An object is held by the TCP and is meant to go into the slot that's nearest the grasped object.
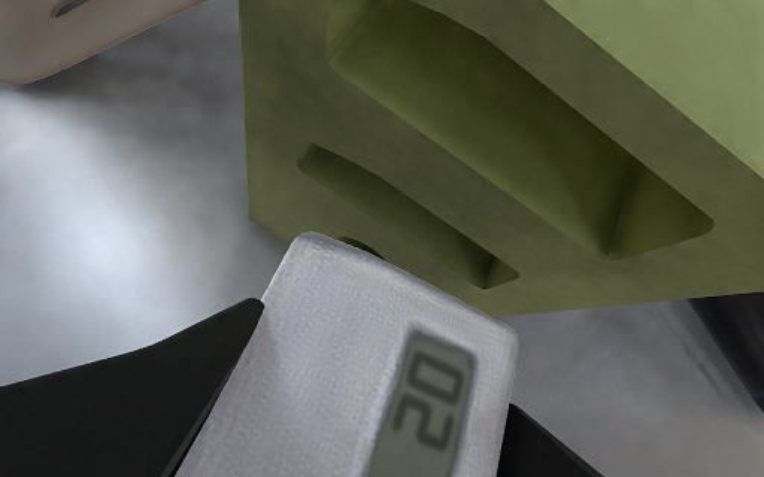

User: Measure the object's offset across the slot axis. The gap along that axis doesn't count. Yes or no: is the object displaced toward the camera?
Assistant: No

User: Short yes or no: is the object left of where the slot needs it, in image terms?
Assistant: No

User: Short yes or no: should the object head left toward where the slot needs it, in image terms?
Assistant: Yes

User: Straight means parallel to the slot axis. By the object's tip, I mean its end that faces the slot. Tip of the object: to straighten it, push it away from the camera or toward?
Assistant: Toward

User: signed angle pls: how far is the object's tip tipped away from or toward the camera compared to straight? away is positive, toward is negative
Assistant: +4.2°

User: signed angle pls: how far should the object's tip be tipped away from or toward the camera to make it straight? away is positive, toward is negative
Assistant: -4.2°

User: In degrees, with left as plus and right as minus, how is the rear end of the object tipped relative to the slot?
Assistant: -7.2°
